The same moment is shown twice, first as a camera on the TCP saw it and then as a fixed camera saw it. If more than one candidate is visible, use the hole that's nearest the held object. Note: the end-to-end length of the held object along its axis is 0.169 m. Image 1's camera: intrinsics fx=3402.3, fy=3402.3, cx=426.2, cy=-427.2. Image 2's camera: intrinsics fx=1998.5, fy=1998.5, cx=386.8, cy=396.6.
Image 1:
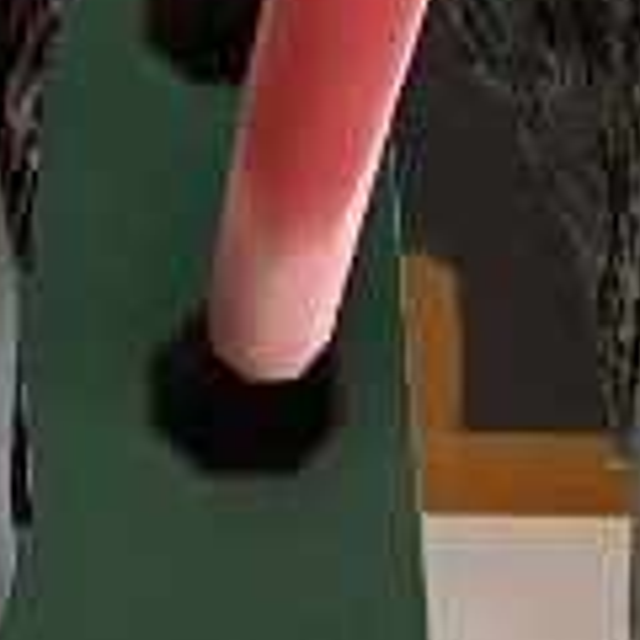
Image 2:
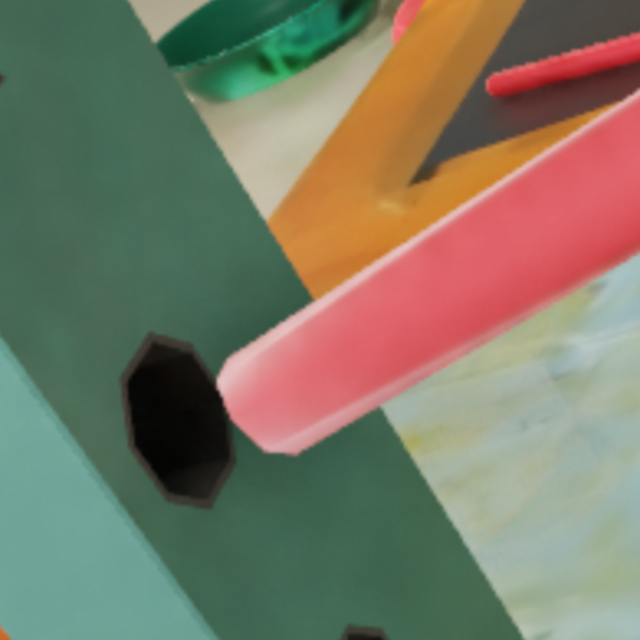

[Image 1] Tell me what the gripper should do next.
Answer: Tilt the held object's rear end 16 degrees away from the camera, pivoting on its leading end. Shift the held object 1.5 mm left. Then slide it straight in.
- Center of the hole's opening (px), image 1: (245, 389)
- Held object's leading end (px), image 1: (268, 319)
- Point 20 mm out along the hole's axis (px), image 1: (249, 225)
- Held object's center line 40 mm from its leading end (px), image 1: (276, 107)
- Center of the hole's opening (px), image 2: (180, 421)
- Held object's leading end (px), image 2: (258, 409)
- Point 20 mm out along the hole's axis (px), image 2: (375, 367)
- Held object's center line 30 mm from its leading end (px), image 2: (519, 234)
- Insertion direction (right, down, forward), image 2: [-0.84, 0.22, 0.50]
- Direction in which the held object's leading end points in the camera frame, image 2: [-0.68, 0.43, 0.59]
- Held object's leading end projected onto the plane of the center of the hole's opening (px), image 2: (173, 432)
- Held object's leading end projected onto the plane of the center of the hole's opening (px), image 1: (266, 389)
